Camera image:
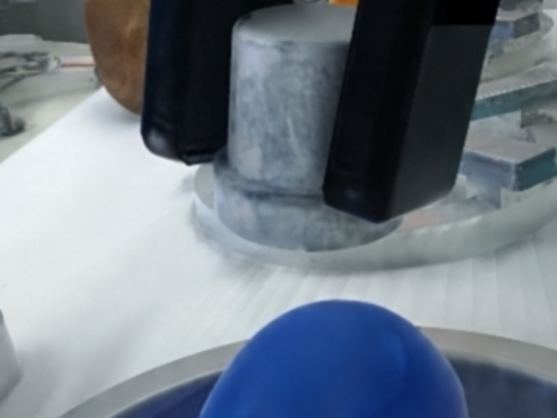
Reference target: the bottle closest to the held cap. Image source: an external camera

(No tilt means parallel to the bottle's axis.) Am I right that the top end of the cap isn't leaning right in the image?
No
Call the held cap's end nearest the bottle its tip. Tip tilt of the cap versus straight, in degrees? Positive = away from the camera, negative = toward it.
+4°
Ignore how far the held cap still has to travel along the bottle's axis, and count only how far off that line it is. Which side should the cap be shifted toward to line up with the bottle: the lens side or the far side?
the far side
